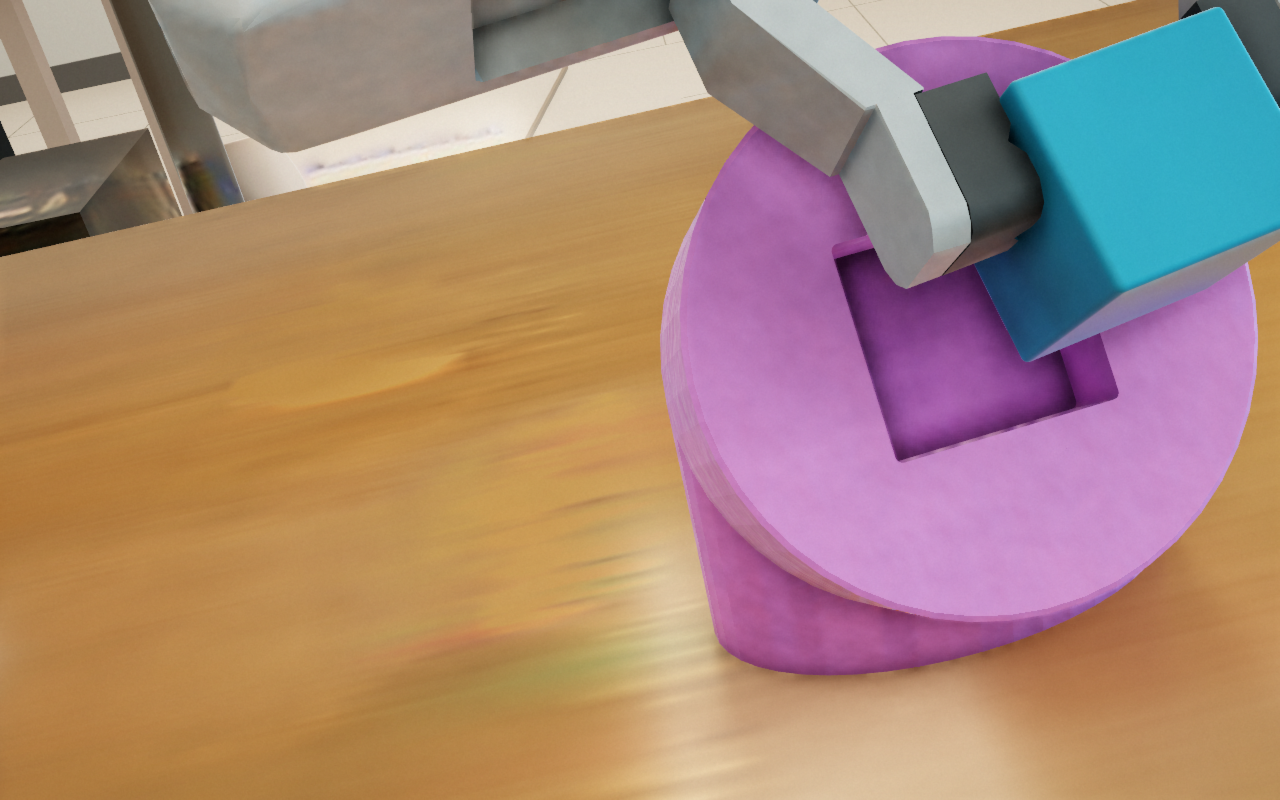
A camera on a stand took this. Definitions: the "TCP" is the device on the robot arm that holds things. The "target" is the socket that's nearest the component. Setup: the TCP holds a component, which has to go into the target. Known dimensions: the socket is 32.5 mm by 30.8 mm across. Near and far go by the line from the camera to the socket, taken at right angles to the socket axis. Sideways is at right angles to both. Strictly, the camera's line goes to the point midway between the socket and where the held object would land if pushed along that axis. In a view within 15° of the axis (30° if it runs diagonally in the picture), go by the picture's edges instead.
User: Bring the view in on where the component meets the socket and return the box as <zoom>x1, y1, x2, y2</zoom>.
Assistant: <zoom>500, 0, 1280, 780</zoom>
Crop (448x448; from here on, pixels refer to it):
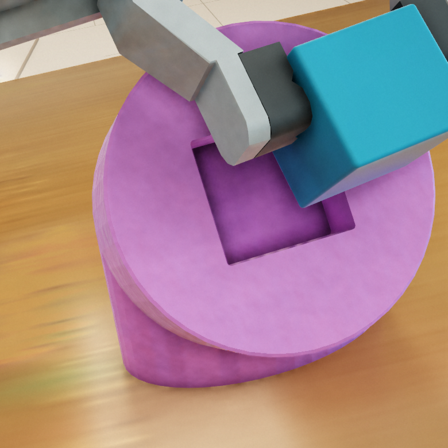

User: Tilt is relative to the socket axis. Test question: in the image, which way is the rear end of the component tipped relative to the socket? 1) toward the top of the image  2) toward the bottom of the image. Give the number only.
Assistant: 1

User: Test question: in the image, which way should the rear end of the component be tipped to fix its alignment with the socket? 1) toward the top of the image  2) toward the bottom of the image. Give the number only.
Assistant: 2

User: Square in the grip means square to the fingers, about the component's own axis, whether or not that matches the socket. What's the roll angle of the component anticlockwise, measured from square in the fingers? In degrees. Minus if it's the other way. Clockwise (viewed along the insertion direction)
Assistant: +1

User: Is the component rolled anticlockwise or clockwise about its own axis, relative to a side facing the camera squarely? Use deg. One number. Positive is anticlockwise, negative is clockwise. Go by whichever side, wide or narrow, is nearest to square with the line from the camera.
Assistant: -19

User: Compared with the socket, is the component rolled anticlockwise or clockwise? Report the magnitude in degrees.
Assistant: Anticlockwise, 6°

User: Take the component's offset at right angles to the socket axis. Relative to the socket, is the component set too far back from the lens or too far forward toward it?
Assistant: Too far back from the lens, 15 mm.

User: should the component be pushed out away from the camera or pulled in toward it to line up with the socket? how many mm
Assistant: pulled in toward the camera, 15 mm

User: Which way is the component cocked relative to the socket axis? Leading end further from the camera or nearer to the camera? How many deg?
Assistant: Nearer, 5°

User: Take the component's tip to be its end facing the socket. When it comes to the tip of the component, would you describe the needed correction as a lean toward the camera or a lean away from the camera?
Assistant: Away

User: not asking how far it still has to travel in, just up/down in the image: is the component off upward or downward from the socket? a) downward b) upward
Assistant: b
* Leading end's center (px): x=327, y=136
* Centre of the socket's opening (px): x=273, y=184
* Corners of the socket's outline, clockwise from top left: x=189, y=141, x=316, y=105, x=356, y=228, x=228, y=266
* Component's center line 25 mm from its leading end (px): x=378, y=89
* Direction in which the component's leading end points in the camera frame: [-0.09, 0.25, 0.96]
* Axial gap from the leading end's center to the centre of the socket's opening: 5 mm
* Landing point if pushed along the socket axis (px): x=318, y=140
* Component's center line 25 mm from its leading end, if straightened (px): x=378, y=108
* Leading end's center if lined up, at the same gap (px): x=280, y=181
